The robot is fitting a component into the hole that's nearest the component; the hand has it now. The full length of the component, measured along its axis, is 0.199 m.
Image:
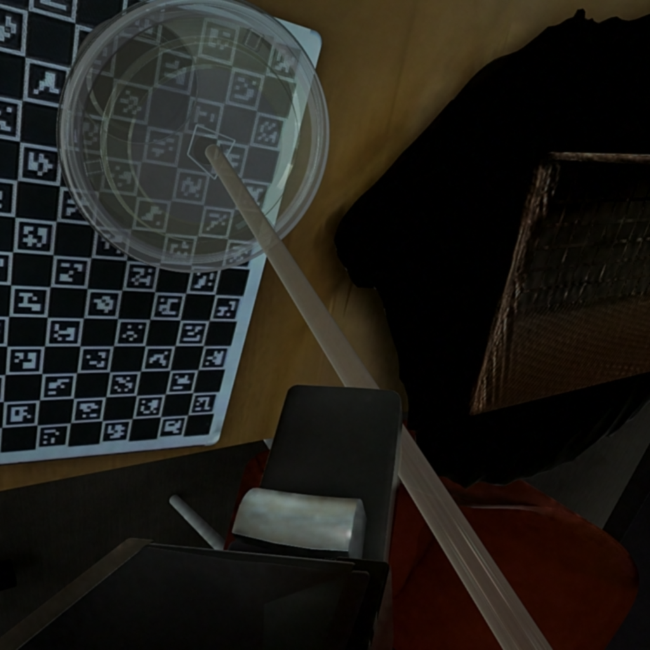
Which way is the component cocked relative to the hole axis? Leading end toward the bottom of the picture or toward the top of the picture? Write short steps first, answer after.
Leading end at [213, 152]
50 mm back along its center line: [251, 213]
If it were straight, that would be at [261, 197]
The difference has a component of 14.2 px toward the bottom of the picture
At about 3.11 px/mm, that's 14.2 / 3.11 = 4.6 mm
Its tail end leans asin(4.6 / 50) = 5° that way, so its leading end points toward the top of the picture
Answer: up

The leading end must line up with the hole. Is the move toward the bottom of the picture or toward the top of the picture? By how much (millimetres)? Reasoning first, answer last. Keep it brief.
Leading end at [213, 152], hole at [212, 152]
Gap along the axis ≈ 0.7 mm
Pushed straight in, it lands at [212, 151]
Its miss has a component of 0.3 px toward the top of the picture
Scale that way ≈ 2.72 px/mm
Offset = 0.3 / 2.72 = 0.1 mm
Answer: down, 0.1 mm
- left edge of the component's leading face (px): [205, 153]
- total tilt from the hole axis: 7 degrees
